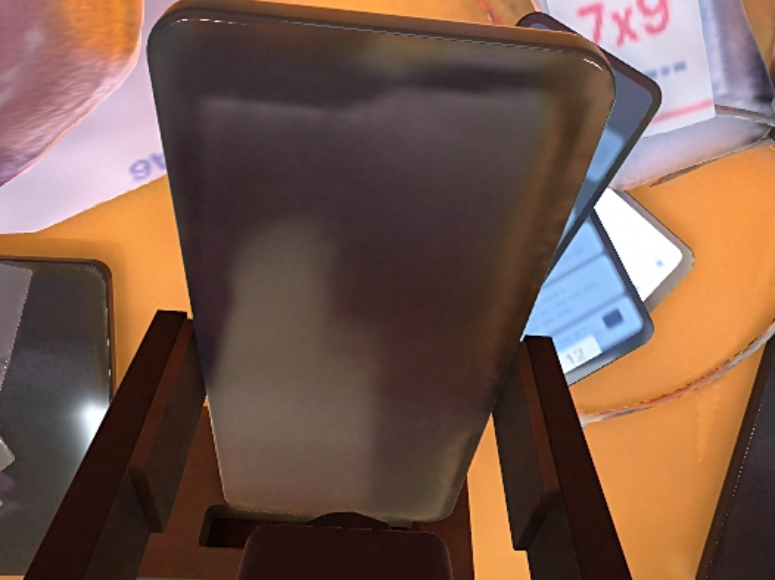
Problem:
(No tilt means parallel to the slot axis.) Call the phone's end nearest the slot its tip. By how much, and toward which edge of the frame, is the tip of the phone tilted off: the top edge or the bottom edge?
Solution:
6.1° toward the bottom edge
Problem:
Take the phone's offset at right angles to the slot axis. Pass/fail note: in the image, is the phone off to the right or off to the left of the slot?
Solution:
Off to the right
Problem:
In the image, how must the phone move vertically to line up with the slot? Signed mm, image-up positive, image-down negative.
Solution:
-1 mm
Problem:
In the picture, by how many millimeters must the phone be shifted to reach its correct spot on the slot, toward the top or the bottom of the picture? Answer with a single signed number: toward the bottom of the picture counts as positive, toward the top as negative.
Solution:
+1 mm
